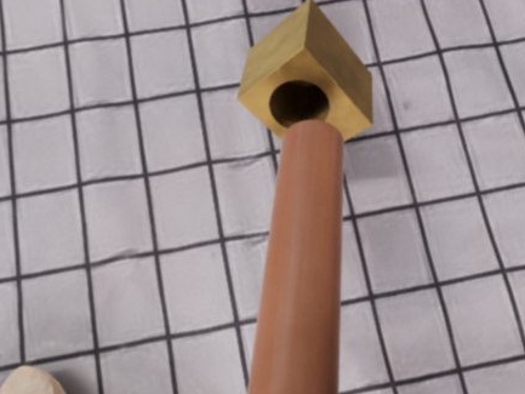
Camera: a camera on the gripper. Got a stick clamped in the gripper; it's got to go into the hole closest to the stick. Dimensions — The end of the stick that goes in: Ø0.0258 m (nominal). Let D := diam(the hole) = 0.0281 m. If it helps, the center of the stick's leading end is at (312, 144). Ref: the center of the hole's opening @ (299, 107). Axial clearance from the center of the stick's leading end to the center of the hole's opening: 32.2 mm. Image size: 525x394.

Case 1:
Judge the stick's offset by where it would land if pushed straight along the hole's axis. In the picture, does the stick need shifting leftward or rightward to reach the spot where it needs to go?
It needs shifting leftward.

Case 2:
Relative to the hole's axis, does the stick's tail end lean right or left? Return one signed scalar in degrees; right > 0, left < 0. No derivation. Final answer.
0

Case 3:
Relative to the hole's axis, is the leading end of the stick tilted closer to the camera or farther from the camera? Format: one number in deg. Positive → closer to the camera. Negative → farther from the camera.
0

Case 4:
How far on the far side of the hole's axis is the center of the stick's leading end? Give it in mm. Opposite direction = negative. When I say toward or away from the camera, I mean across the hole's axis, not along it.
-7.4

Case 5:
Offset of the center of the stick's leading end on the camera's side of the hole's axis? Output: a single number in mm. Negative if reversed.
7.4
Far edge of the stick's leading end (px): (309, 166)
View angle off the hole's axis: 38°
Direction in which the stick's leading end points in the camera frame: [0.07, -0.83, 0.56]
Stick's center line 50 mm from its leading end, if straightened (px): (304, 242)
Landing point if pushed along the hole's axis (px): (317, 95)
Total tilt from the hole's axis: 0°
